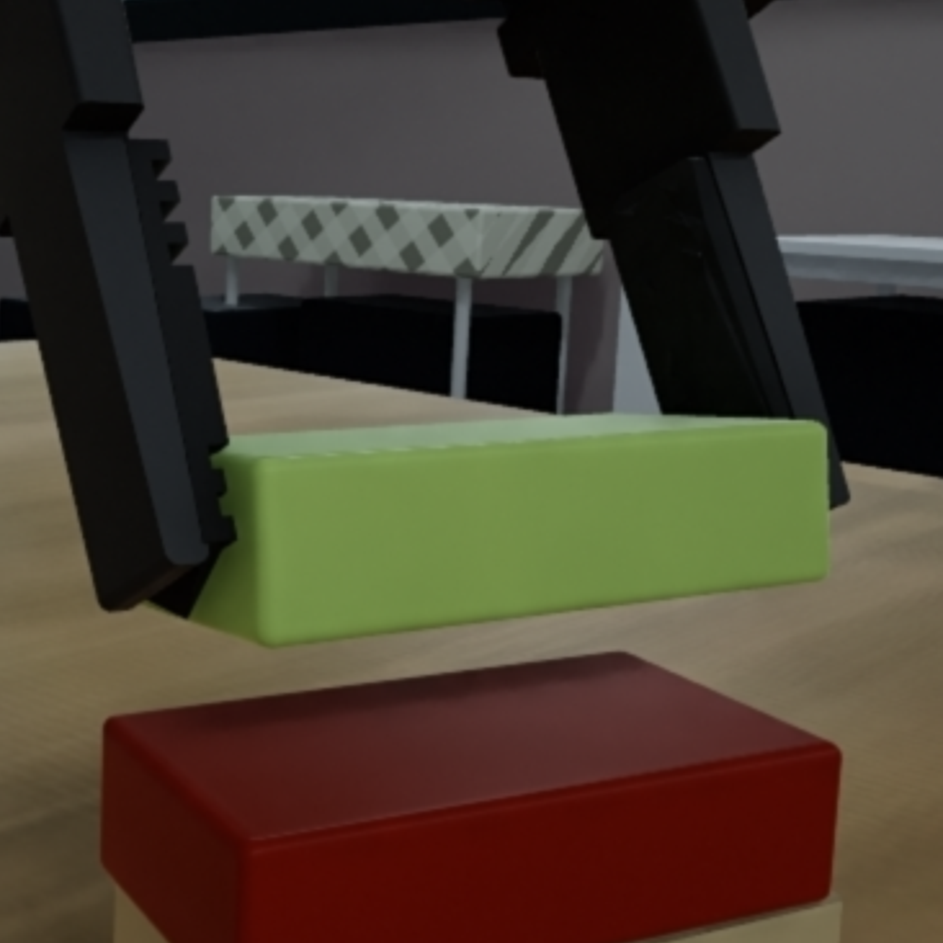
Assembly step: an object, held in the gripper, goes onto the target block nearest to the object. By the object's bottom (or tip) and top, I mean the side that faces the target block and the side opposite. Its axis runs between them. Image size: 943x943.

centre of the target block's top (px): (468, 728)
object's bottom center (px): (471, 591)
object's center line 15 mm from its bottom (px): (467, 431)
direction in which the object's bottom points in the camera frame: [0.03, 1.00, 0.02]
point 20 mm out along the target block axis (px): (480, 510)
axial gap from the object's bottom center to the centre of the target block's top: 10.7 mm
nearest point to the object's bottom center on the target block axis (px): (474, 613)
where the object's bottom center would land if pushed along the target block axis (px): (466, 701)
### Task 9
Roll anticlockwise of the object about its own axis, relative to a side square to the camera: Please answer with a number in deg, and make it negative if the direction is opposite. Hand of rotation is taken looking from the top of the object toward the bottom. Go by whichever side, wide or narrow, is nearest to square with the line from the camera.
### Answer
35
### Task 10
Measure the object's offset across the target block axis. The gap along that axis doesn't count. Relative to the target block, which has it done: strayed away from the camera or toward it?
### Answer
away
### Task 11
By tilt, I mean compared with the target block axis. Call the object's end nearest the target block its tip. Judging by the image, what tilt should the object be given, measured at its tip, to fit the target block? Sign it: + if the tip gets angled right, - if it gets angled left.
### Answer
-5°
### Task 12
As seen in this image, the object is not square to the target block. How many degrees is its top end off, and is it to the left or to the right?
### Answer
5 degrees, to the left
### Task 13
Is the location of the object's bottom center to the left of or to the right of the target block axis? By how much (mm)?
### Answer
left, 0.4 mm
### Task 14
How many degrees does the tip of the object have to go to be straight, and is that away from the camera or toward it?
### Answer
6°, away from the camera
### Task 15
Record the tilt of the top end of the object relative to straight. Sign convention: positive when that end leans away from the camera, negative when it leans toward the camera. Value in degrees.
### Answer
6°
